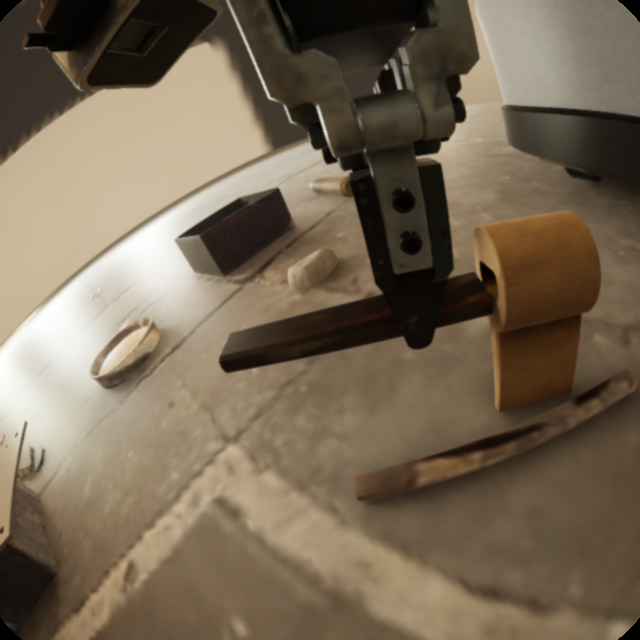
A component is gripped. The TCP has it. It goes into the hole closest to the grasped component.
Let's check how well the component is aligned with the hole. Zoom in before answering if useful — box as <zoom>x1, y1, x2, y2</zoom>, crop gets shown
<zoom>230, 130, 510, 410</zoom>
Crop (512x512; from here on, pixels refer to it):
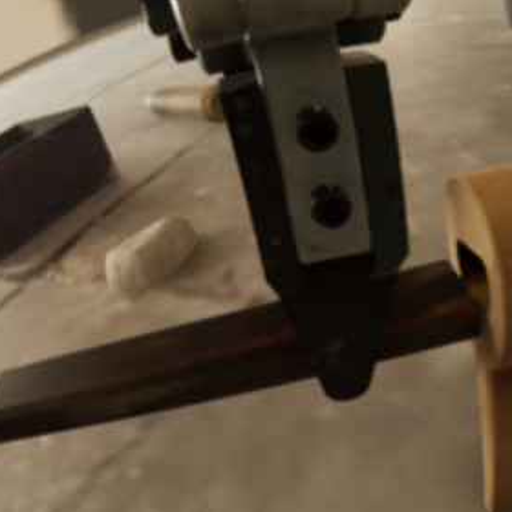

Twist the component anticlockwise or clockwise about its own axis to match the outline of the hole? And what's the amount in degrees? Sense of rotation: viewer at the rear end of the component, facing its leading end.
15 degrees anticlockwise

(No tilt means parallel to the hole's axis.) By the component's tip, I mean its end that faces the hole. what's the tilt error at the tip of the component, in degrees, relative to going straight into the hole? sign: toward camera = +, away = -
-5°

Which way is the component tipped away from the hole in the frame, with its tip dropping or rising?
rising
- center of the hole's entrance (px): (472, 273)
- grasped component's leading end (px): (462, 296)
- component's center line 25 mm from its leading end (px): (340, 325)
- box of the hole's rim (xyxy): [456, 238, 490, 311]
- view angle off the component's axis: 73 degrees
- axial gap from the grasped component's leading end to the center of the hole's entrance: 2.3 mm
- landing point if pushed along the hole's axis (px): (473, 293)
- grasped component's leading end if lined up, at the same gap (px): (461, 275)
